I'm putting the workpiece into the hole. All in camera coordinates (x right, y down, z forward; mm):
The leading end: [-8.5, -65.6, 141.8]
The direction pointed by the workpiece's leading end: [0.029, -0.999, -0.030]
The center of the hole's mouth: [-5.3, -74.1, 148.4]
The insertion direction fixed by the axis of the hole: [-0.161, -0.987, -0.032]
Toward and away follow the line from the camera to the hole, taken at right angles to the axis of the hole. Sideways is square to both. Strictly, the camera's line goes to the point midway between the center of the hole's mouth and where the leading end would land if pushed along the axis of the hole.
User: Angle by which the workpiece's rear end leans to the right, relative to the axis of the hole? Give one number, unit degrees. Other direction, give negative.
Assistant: -10.9
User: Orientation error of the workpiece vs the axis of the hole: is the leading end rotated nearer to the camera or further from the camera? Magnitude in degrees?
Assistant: Further, 0.4°
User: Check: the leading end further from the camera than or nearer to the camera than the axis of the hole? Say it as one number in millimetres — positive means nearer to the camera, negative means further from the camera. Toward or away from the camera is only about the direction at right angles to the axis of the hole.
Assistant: 7
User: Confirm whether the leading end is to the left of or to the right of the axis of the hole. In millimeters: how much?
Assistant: Left, 4 mm
